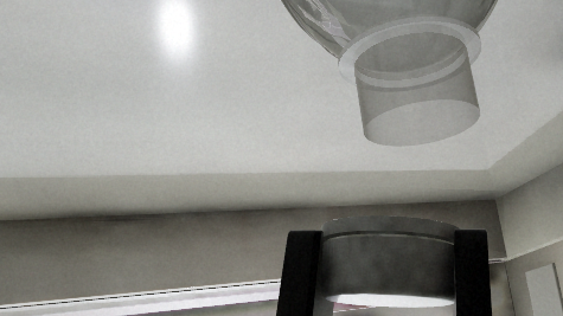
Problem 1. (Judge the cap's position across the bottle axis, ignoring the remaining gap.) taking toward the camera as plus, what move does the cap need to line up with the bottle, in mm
+5.5 mm
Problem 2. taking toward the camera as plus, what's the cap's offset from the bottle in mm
-5.5 mm
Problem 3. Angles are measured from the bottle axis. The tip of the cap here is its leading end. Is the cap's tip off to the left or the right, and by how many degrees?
The right, 11.2°
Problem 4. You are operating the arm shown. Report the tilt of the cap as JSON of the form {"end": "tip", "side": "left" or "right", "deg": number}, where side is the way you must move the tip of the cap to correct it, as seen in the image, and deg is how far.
{"end": "tip", "side": "left", "deg": 11.2}
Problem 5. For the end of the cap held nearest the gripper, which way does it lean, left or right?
left
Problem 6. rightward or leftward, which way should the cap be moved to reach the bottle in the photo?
rightward
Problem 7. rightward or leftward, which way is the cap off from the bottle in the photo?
leftward
